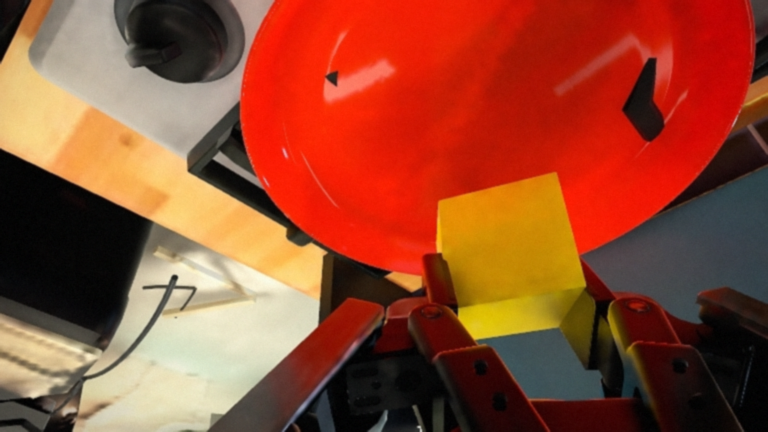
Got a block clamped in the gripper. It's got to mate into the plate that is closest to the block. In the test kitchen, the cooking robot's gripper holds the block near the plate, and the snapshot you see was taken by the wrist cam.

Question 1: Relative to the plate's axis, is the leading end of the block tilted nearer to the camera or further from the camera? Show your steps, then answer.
Leading end at [490, 211]
30 mm back along its center line: [502, 288]
If it were straight, that would be at [503, 284]
The difference has a component of 4.6 px further from the camera
At about 1.67 px/mm, that's 4.6 / 1.67 = 2.8 mm
Its back end leans asin(2.8 / 30) = 5° that way, so its leading end points nearer to the camera
Final answer: nearer

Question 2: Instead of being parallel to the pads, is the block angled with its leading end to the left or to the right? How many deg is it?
0°

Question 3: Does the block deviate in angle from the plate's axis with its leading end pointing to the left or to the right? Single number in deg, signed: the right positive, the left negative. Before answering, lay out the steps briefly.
Leading end at [490, 211]
30 mm back along its center line: [502, 288]
If it were straight, that would be at [503, 284]
The difference has a component of 2.0 px to the left
At about 3.26 px/mm, that's 2.0 / 3.26 = 0.6 mm
Its back end leans asin(0.6 / 30) = 1° that way, so its leading end points to the right
Final answer: 1

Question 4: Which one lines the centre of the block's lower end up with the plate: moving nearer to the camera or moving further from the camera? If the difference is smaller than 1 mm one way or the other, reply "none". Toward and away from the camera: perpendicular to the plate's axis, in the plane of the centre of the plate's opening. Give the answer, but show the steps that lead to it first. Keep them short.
Leading end at [490, 211], plate at [482, 148]
Gap along the axis ≈ 30.1 mm
Pushed straight in, it lands at [479, 152]
Its miss has a component of 2.8 px further from the camera
Scale that way ≈ 1.88 px/mm
Offset = 2.8 / 1.88 = 1.5 mm
Final answer: nearer

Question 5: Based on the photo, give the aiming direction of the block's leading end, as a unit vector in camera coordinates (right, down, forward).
[-0.01, -0.82, 0.57]

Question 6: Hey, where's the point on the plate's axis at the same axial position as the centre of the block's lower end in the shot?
[493, 207]
